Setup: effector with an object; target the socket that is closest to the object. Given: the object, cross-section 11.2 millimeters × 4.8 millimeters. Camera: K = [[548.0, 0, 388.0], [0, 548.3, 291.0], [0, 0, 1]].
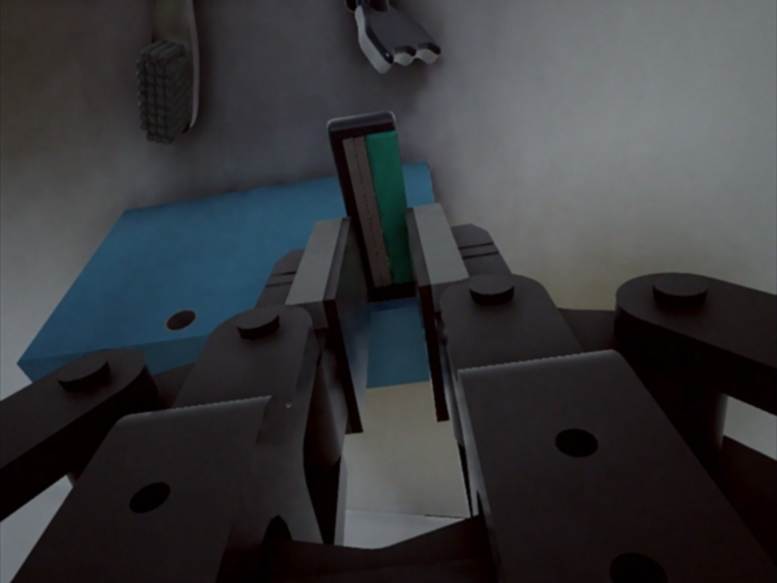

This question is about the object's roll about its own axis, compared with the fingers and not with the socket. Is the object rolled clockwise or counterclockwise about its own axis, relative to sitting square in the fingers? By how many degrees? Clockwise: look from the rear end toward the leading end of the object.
clockwise, 1 deg
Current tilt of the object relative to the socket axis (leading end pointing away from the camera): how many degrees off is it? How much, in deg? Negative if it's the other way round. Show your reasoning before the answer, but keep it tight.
Leading end at [391, 285]
30 mm back along its center line: [368, 164]
If it were straight, that would be at [364, 154]
The difference has a component of 9.2 px closer to the camera
At about 2.43 px/mm, that's 9.2 / 2.43 = 3.8 mm
Its rear end leans asin(3.8 / 30) = 7° that way, so its leading end points farther from the camera
=> 7
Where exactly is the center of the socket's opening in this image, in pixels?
[391, 290]
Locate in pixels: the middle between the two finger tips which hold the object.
[386, 275]
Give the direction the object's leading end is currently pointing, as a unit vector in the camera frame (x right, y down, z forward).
[0.14, 0.69, 0.71]
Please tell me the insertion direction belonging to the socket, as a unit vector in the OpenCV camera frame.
[0.17, 0.77, 0.62]
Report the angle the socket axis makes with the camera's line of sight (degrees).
52 deg
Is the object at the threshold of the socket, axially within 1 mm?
yes
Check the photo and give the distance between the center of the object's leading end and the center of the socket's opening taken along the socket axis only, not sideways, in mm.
1.0 mm
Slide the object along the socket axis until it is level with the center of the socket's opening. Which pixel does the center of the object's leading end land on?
[392, 289]
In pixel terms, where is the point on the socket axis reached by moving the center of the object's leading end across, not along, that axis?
[391, 286]
